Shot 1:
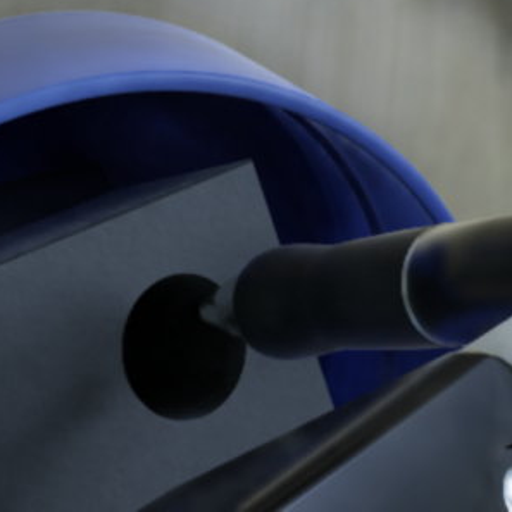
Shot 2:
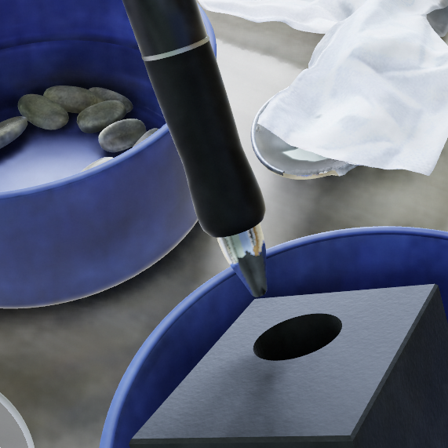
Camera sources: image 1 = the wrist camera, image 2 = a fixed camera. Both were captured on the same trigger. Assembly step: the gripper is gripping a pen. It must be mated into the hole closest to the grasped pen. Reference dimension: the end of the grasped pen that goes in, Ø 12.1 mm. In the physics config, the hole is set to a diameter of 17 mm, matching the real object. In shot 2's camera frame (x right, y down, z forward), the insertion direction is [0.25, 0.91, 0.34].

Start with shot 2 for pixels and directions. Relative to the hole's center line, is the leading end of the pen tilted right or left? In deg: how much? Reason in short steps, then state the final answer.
Leading end at (260, 293)
50 mm back along its center line: (168, 27)
If it were straight, that would be at (172, 25)
The difference has a component of 4.4 px left
At about 6.14 px/mm, that's 4.4 / 6.14 = 0.7 mm
Its back end leans asin(0.7 / 50) = 1° that way, so its leading end points right
So: right, 1°

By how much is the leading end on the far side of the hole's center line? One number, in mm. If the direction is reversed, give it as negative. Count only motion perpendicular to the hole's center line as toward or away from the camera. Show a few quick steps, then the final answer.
Shot 2: leading end at (260, 293), hole at (297, 336)
Shot 1: leading end at (209, 310), hole at (185, 346)
Let g be the gap along the axis, d the offset away from shot 2's camera, and s the offset to the right in shot 2
s ≈ -4.2 mm
In shot 2 it looks 9.4 mm out along the axis: 0.91 g + 0.42 d + 0.01 s = 9.4
In shot 1 it looks -3.7 mm across the axis (down is positive): -0.77 d + 0.64 s = -3.7
Solving: g = 9.8 mm, d = 1.3 mm
So: 1.3

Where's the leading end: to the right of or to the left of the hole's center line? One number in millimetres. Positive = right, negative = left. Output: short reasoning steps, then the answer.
Leading end at (260, 293), hole at (297, 336)
Gap along the axis ≈ 9.8 mm
Pushed straight in, it lands at (275, 340)
Its miss has a component of 22.7 px left
Scale that way ≈ 5.43 px/mm
Offset = 22.7 / 5.43 = 4.2 mm
So: -4.2

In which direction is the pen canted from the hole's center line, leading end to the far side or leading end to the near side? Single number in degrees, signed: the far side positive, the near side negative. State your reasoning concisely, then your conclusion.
Leading end at (260, 293)
50 mm back along its center line: (168, 27)
If it were straight, that would be at (172, 25)
The difference has a component of 0.4 px to the near side
At about 0.61 px/mm, that's 0.4 / 0.61 = 0.7 mm
Its back end leans asin(0.7 / 50) = 1° that way, so its leading end points to the far side
So: 1
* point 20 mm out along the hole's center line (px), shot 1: (276, 338)
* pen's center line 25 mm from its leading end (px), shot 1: (328, 298)
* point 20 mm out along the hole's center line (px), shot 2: (266, 238)
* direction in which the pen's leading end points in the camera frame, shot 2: [0.27, 0.90, 0.35]
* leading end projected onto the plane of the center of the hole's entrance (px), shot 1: (167, 315)
